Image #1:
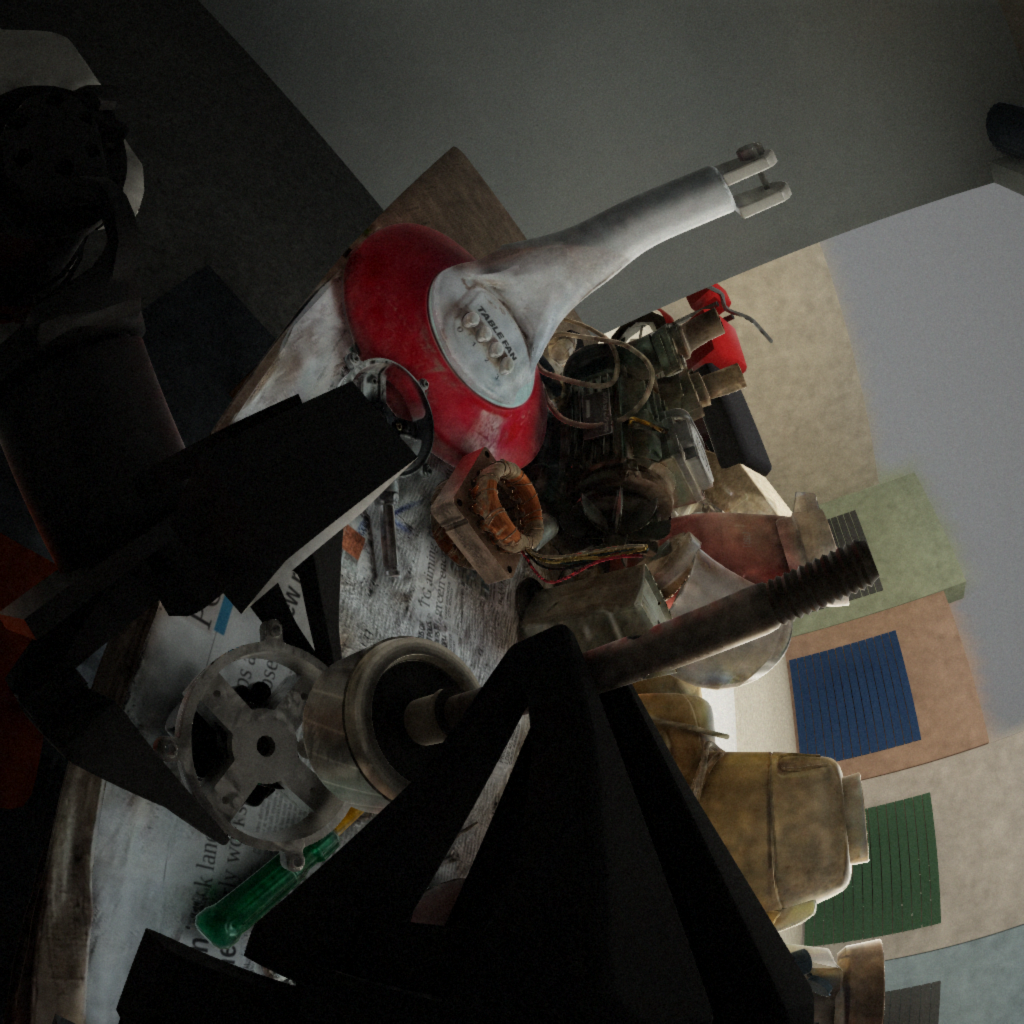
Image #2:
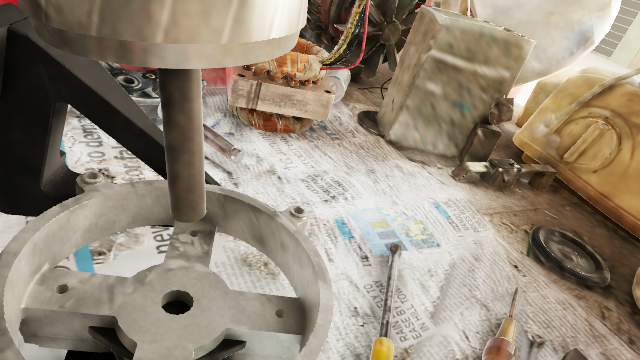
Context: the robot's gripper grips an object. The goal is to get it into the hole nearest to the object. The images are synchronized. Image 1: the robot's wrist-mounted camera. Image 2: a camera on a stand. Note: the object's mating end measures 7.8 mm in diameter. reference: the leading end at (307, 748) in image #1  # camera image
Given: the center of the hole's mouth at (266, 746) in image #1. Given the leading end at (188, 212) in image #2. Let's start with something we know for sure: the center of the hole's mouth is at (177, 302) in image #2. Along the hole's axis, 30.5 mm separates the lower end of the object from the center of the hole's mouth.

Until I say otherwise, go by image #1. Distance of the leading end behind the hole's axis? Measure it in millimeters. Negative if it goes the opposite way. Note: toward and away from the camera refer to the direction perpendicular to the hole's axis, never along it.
0
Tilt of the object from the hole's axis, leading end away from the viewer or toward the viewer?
Away
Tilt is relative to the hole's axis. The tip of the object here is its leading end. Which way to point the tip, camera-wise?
Toward the camera.
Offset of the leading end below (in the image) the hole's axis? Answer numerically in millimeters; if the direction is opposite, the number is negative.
0
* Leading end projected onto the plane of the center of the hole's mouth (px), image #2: (175, 301)
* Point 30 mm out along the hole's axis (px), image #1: (307, 748)
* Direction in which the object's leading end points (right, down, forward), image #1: [-0.73, 0.43, 0.53]
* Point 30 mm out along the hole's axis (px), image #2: (190, 214)
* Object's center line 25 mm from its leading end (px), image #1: (343, 740)
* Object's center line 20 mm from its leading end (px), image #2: (183, 133)
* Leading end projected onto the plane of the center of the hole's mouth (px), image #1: (265, 745)
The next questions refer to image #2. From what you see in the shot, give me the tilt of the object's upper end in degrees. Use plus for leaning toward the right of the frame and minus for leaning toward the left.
-9°
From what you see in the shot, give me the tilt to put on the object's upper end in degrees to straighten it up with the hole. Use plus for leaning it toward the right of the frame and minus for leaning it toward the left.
9°
